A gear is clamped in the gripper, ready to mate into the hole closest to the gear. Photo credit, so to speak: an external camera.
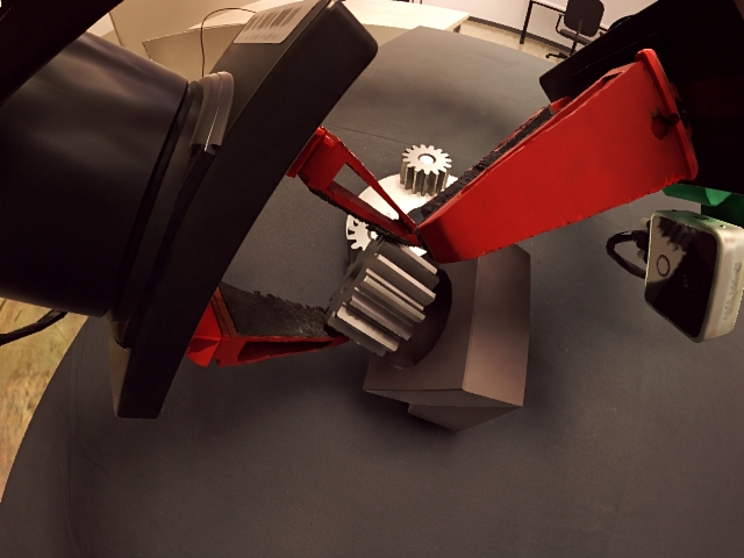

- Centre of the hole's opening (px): (415, 316)
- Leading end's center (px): (403, 310)
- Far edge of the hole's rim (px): (393, 306)
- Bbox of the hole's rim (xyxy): [384, 267, 451, 368]
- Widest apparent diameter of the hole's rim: 109 px
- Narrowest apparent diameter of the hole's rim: 56 px
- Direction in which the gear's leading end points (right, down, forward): [0.80, 0.55, 0.23]
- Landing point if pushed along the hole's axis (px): (415, 315)
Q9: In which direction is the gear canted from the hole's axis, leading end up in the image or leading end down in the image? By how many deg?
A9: 10 degrees down
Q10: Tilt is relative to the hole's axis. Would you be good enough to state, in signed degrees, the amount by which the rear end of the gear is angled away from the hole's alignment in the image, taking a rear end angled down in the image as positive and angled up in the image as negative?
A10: -10°
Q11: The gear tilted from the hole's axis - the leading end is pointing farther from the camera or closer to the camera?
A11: Closer
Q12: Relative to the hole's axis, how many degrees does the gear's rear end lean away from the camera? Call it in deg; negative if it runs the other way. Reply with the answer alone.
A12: 7
